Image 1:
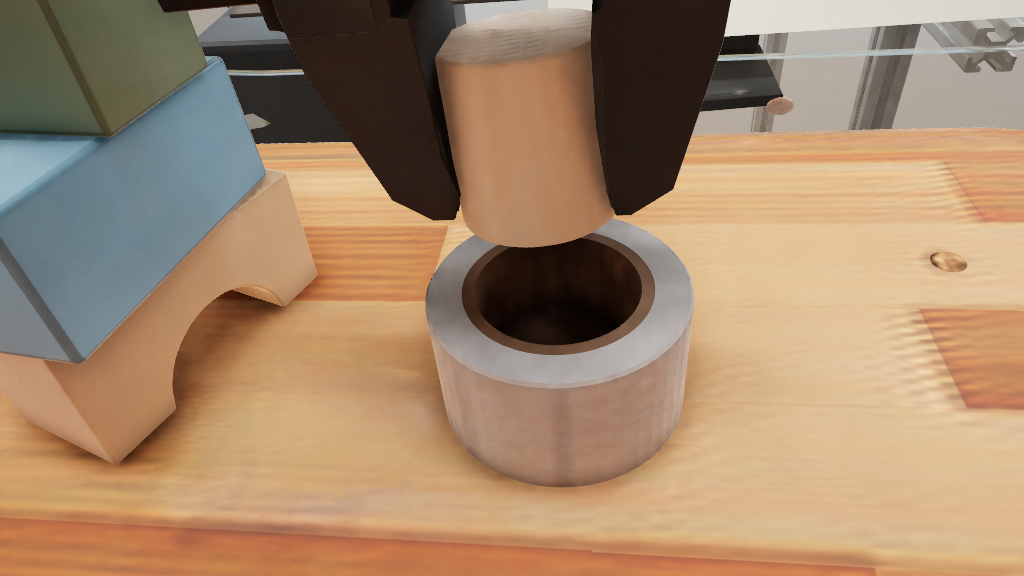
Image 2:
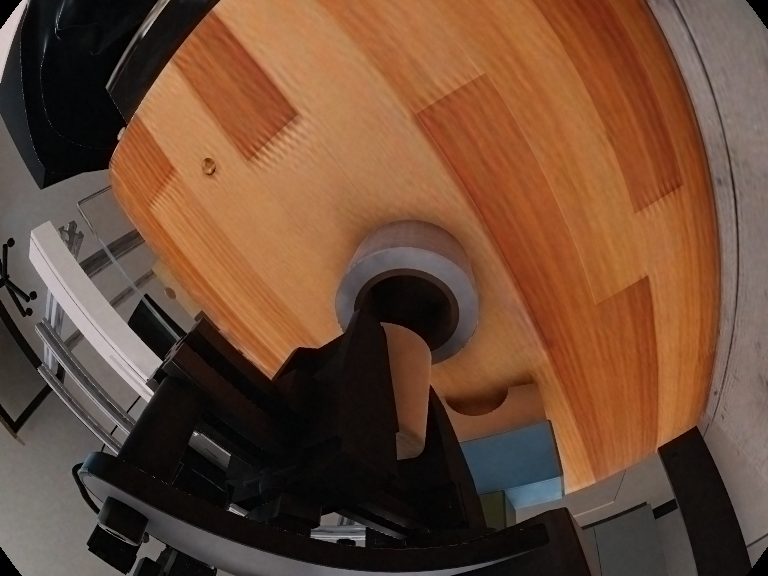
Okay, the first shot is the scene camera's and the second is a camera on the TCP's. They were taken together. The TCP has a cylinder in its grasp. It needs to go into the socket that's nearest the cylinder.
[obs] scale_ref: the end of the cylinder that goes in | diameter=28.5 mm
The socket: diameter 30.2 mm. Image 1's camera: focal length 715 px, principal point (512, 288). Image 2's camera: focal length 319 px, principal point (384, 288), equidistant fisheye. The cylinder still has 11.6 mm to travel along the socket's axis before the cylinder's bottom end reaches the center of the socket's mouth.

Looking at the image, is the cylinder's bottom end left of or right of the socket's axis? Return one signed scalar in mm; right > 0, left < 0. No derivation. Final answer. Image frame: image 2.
-4.3
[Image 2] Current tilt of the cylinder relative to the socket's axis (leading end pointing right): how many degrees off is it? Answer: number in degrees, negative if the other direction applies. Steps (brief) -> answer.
Leading end at (386, 354)
10 mm back along its center line: (380, 379)
If it were straight, that would be at (381, 377)
The difference has a component of 0.5 px left
At about 3.47 px/mm, that's 0.5 / 3.47 = 0.1 mm
Its back end leans asin(0.1 / 10) = 1° that way, so its leading end points right
Final answer: 1
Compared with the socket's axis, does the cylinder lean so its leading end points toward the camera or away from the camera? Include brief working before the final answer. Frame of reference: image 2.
If it were straight, the cylinder would be seen about 43° from end-on
It's seen about 49° from end-on
Its back end leans 49 - 43 = 6° away from the camera, so its leading end points toward the camera
Final answer: toward
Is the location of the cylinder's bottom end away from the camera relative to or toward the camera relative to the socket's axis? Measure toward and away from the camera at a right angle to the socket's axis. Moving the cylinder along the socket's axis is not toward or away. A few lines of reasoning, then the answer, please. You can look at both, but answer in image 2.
Image 2: leading end at (386, 354), socket at (406, 316)
Image 1: leading end at (541, 206), socket at (557, 285)
Let g be the gap along the axis, d the offset away from image 2's camera, and s the offset to the right in image 2
s ≈ -4.3 mm
In image 2 it looks 12.7 mm out along the axis: 0.58 g + 0.81 d + 0.03 s = 12.7
In image 1 it looks -2.1 mm across the axis (right is positive): -0.69 d - 0.73 s = -2.1
Solving: g = 11.5 mm, d = 7.6 mm
Final answer: away
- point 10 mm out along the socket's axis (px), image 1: (554, 241)
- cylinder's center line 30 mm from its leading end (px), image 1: (518, 36)
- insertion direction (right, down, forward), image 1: [0.08, 0.76, 0.64]
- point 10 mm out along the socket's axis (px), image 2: (403, 335)
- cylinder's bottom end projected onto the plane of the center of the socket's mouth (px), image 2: (390, 331)
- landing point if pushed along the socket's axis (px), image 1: (544, 258)
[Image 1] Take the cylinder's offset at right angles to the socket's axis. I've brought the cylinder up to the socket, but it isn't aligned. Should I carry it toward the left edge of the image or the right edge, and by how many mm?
The right edge, 2.0 mm
